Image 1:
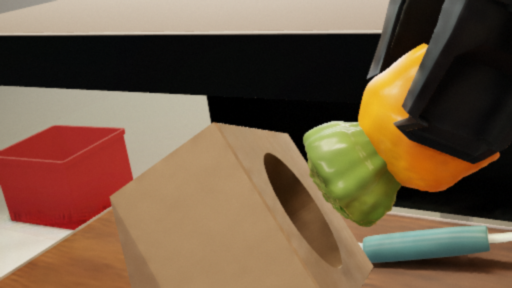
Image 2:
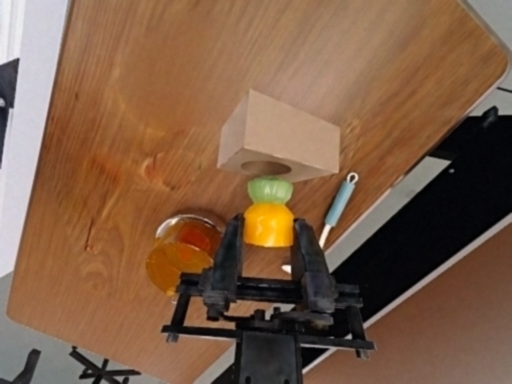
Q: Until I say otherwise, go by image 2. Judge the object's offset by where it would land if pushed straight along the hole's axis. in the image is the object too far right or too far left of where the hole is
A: too far right
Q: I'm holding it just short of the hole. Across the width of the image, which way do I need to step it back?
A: To the left.
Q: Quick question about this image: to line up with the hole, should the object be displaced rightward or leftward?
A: It should be displaced leftward.
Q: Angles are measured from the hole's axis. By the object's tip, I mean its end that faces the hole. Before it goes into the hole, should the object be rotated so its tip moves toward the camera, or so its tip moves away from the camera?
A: It should be rotated so its tip moves away from the camera.
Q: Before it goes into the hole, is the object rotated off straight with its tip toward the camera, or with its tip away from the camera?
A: It's rotated with its tip toward the camera.
